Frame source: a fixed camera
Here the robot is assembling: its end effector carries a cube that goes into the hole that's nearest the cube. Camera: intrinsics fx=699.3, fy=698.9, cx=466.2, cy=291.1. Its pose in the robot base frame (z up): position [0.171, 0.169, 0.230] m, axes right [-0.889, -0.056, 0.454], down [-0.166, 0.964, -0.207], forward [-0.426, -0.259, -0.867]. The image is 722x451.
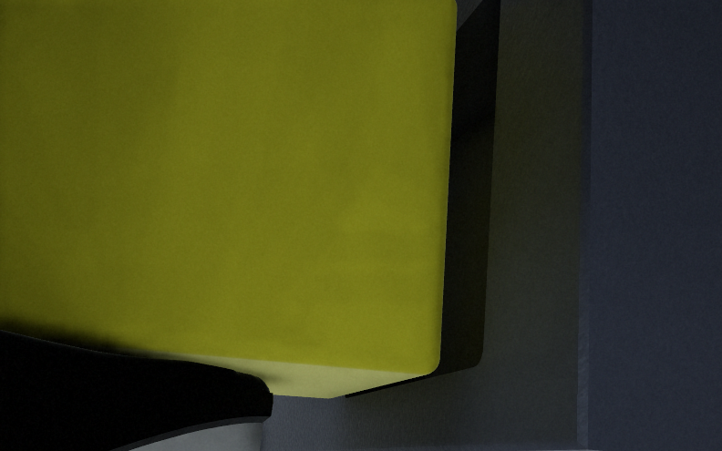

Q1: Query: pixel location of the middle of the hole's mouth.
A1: [411, 219]
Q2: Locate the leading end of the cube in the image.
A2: [389, 227]
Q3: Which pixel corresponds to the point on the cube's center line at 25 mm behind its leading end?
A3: [251, 203]
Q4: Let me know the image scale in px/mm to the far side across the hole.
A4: 1.8
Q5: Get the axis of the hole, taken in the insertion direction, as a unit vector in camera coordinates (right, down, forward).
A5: [0.89, 0.17, 0.43]
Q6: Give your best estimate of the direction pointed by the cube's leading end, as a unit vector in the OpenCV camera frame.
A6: [0.91, 0.13, 0.39]
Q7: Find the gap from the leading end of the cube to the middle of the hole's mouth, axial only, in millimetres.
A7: 2.8
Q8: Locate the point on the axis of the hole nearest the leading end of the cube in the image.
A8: [396, 215]
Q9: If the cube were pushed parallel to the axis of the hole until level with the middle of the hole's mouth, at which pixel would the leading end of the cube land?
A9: [403, 230]
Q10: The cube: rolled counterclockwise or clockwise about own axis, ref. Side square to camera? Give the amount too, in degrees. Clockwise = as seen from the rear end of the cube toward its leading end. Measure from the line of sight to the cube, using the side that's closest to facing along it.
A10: 19° counterclockwise
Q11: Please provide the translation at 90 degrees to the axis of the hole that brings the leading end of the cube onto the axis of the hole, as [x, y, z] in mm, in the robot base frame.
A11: [0.0, -1.2, 3.4]
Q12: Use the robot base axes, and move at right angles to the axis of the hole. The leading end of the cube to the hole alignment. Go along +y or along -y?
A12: -y
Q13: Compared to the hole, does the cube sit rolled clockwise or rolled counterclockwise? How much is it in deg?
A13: 1° clockwise
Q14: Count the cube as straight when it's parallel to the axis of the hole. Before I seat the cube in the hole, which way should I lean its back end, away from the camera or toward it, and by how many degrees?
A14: Toward the camera, by 2 degrees.
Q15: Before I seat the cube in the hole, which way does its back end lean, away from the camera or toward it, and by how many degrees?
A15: Away from the camera, by 2 degrees.
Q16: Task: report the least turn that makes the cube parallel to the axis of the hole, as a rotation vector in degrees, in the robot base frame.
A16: [0, -3, -2]
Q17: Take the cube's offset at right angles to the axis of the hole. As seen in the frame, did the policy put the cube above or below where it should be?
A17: Below
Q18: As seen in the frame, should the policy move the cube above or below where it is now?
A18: Above
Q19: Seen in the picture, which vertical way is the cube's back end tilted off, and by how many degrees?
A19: Down, 2°
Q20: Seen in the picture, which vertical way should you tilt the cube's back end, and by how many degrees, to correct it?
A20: Up, 2°
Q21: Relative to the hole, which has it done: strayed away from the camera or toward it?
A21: away
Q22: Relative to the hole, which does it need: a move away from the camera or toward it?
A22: toward
